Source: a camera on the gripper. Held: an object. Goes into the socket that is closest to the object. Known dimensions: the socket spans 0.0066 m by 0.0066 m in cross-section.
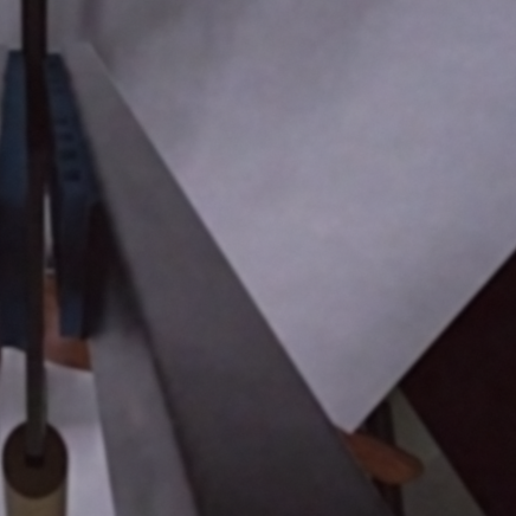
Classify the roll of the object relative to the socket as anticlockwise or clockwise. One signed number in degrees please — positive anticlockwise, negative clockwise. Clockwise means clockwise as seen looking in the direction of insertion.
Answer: -2.3
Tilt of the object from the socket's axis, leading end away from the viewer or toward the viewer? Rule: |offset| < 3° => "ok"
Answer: ok
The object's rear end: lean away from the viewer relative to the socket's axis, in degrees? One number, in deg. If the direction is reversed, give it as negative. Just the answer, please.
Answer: -1.0
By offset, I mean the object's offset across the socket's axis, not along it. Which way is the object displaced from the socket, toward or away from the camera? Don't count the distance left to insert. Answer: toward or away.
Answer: away
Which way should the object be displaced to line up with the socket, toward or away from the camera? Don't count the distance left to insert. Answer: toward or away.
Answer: toward
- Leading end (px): (35, 446)
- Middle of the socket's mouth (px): (34, 456)
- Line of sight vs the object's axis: 24.8°
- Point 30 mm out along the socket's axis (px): (33, 401)
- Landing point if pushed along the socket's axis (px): (35, 449)
